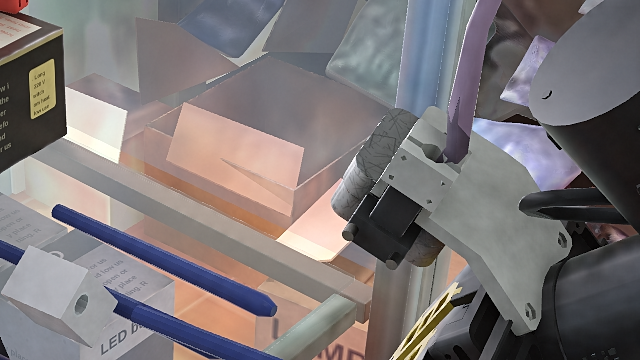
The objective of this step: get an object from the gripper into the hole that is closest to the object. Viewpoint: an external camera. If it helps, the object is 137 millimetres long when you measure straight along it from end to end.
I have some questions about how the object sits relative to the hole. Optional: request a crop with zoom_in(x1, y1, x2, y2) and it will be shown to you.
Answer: zoom_in(20, 180, 200, 360)
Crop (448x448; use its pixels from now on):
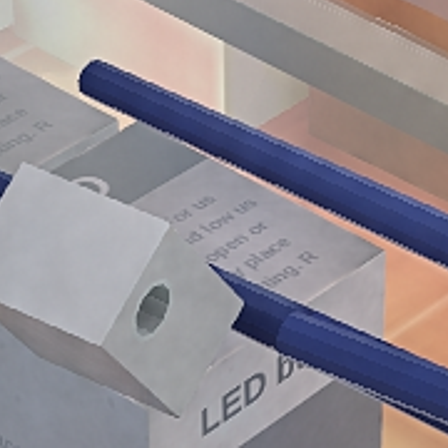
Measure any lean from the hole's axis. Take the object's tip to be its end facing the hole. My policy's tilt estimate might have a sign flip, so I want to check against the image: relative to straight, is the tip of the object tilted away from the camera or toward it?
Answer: The tip is tilted toward the camera.
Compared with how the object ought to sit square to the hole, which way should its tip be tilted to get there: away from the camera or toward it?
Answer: Away from the camera
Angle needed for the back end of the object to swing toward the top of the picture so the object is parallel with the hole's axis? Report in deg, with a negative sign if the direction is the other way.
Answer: -1.3
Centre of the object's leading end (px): (288, 333)
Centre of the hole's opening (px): (152, 310)
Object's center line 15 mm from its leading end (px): (365, 364)
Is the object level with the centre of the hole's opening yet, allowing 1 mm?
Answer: No
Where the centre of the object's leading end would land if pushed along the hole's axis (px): (161, 280)
